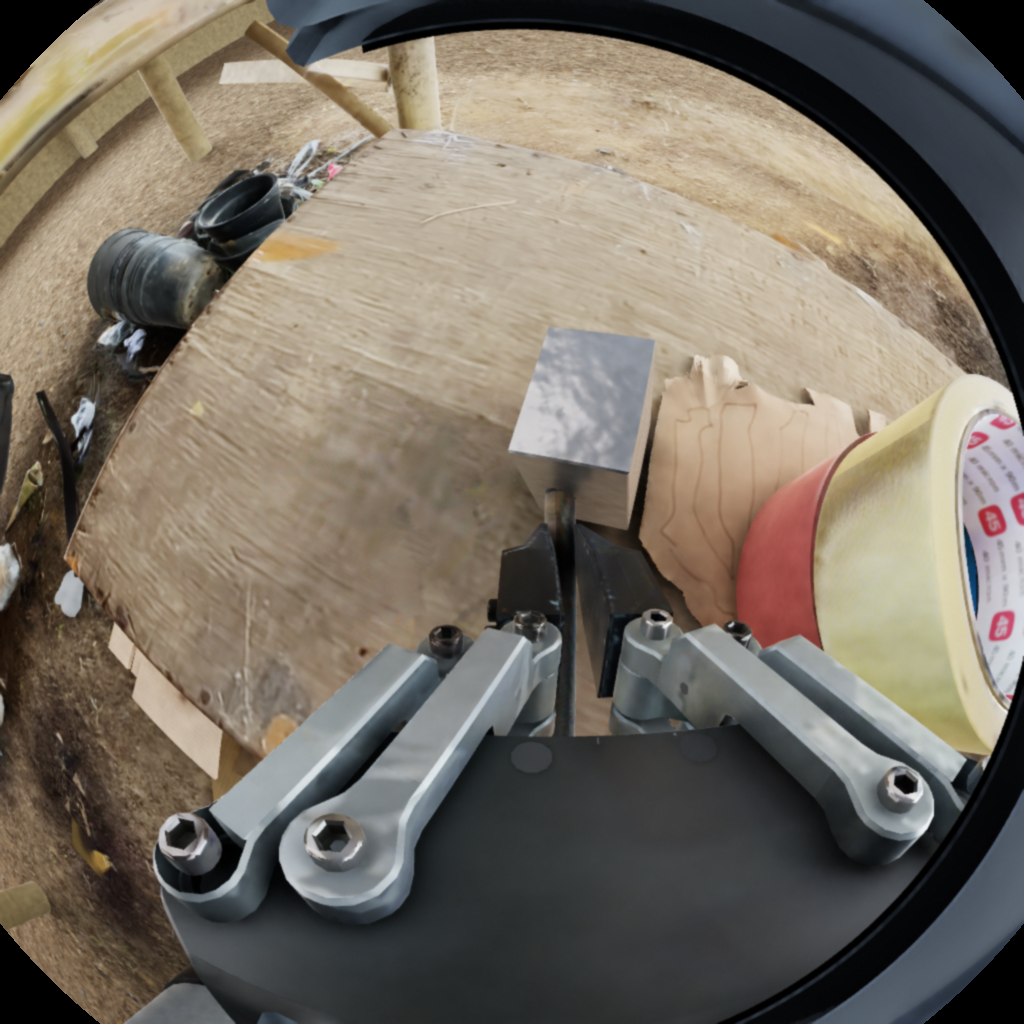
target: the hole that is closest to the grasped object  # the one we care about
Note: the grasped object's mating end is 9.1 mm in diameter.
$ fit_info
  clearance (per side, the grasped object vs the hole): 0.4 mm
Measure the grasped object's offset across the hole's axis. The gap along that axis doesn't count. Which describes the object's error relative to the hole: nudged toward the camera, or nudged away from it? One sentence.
It's nudged toward the camera.

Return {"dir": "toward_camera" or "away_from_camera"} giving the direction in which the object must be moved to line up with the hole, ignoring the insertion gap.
{"dir": "away_from_camera"}

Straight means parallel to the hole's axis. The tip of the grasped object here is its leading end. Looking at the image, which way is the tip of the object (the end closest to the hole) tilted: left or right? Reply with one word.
left

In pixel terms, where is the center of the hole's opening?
(560, 494)

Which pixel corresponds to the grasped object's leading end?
(559, 491)

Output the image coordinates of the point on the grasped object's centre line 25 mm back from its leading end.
(560, 574)

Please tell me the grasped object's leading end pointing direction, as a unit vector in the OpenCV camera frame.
[0.02, -0.97, 0.26]

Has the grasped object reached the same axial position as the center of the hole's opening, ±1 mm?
Yes

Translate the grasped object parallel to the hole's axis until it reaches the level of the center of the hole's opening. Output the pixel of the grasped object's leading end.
(560, 489)

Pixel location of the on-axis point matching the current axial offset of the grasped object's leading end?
(559, 497)

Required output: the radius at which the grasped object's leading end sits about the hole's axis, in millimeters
5.1
